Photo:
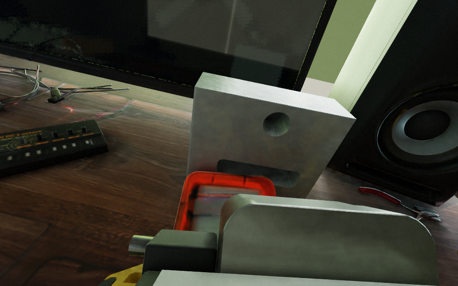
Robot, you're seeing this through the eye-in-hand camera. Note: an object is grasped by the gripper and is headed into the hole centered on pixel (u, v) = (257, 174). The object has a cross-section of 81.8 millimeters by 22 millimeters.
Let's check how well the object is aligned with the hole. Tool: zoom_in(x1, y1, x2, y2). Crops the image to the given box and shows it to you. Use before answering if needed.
zoom_in(110, 46, 350, 286)
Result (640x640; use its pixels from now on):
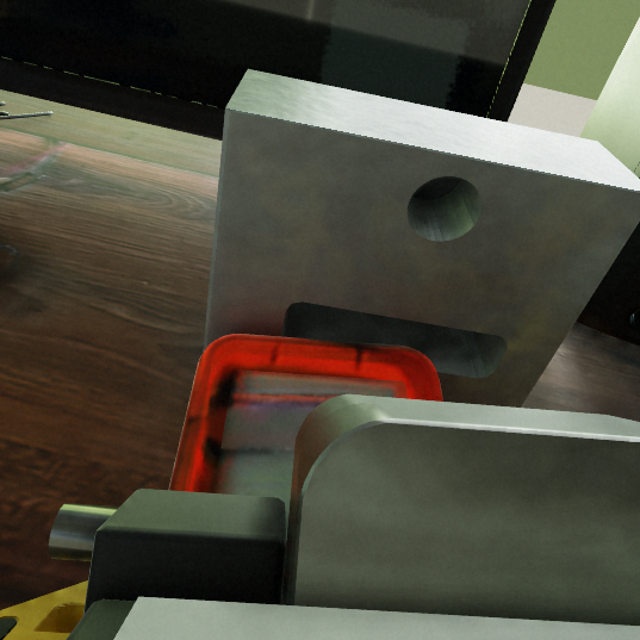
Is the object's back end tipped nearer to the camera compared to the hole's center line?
no
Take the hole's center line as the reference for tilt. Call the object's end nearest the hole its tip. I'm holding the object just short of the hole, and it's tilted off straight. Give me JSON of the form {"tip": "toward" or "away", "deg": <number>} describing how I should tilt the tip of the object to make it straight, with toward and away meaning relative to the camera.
{"tip": "away", "deg": 9}
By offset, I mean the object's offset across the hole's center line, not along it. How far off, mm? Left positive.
27.4 mm
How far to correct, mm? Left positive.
-27.4 mm
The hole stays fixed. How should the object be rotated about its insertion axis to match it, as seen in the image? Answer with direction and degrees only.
clockwise 6 degrees
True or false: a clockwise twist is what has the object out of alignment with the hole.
False
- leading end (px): (319,352)
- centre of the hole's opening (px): (393,342)
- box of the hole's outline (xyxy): [278, 299, 513, 380]
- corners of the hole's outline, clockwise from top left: (288,299), (513,338), (489,380), (278,345)
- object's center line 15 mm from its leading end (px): (318,388)
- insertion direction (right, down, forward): [0.04, -0.56, 0.83]
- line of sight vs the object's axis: 53 degrees
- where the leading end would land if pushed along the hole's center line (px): (319,342)
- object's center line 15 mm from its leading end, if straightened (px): (317,384)
